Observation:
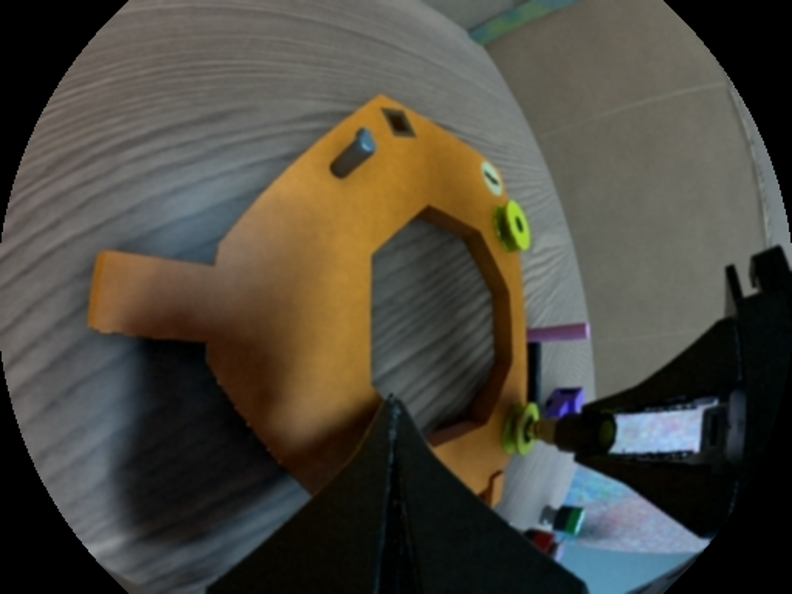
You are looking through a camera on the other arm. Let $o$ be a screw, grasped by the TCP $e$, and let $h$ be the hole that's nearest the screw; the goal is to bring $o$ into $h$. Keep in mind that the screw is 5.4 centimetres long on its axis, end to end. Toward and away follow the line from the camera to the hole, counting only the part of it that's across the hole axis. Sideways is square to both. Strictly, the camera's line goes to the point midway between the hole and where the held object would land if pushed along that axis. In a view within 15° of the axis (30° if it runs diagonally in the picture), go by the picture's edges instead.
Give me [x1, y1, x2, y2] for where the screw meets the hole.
[480, 320, 640, 480]
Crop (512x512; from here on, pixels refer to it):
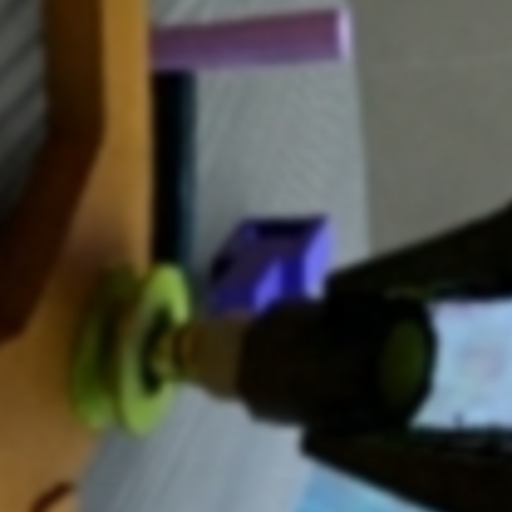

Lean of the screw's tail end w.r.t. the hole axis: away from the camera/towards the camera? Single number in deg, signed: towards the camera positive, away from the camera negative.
29
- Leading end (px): [171, 351]
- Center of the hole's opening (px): [159, 351]
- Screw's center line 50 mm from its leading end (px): [384, 365]
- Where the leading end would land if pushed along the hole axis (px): [149, 348]
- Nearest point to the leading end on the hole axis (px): [180, 353]
